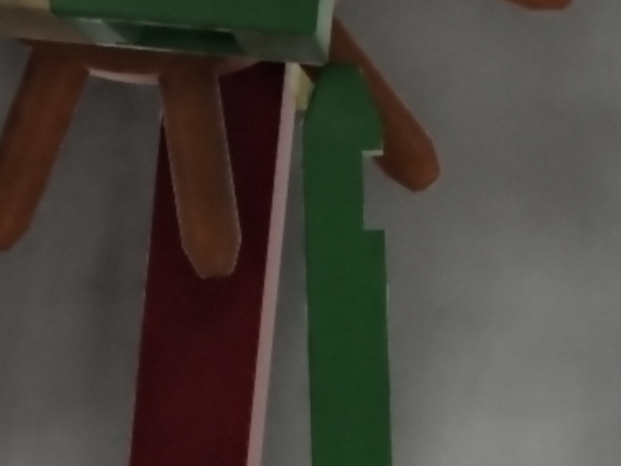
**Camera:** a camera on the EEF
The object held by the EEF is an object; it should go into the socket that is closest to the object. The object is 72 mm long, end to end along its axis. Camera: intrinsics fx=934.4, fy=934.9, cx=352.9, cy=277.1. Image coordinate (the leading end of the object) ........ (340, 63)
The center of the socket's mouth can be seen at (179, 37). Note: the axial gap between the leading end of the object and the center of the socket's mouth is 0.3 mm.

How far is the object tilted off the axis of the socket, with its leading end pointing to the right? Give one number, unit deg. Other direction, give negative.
-7.1

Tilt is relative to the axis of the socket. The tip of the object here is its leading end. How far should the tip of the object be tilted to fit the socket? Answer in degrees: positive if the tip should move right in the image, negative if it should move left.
+7.1°

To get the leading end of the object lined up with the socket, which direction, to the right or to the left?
left

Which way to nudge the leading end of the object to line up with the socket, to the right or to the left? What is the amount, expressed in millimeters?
9.9 mm left

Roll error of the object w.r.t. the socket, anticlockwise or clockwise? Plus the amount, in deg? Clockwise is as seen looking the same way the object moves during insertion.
0.7 degrees clockwise

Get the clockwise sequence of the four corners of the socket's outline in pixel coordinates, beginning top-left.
(115, 23), (222, 33), (237, 51), (139, 42)

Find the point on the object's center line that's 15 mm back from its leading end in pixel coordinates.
(347, 304)

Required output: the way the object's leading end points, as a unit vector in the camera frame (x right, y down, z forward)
[-0.03, -1.00, -0.04]

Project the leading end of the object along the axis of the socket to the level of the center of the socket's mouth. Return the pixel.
(340, 59)
